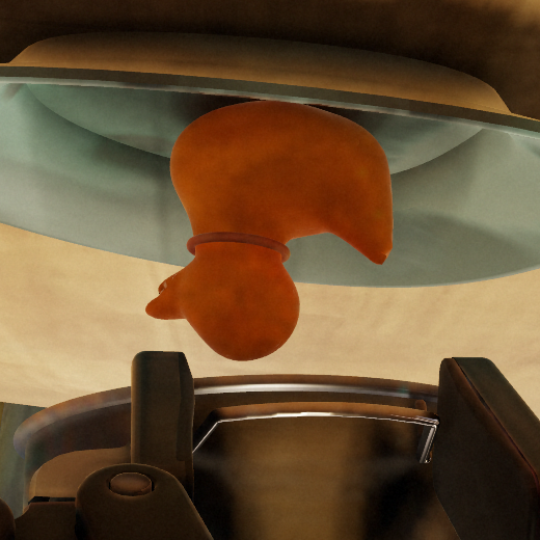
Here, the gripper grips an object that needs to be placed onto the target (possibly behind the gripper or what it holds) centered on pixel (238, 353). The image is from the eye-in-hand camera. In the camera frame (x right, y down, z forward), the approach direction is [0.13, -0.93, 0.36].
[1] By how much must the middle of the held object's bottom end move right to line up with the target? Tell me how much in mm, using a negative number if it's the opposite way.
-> -6.8
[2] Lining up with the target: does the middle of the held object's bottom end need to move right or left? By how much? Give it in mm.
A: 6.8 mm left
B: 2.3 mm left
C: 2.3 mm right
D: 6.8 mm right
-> A
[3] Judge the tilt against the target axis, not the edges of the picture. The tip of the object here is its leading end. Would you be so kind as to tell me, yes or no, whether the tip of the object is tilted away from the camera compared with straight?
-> Yes
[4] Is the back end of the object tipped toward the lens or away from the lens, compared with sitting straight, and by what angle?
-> Toward the lens, 6.7°
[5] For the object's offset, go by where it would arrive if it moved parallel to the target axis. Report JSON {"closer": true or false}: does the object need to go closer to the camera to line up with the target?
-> {"closer": false}
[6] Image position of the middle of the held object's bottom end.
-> [265, 441]
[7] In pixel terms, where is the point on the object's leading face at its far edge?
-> [261, 489]
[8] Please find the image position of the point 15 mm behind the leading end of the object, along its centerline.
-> [269, 523]
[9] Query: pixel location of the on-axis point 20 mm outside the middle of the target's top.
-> [228, 454]
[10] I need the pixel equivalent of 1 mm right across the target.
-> 4.9
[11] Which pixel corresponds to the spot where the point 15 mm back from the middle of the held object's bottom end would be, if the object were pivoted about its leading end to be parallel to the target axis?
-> [258, 524]
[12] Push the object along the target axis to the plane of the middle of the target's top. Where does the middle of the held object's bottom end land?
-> [273, 349]
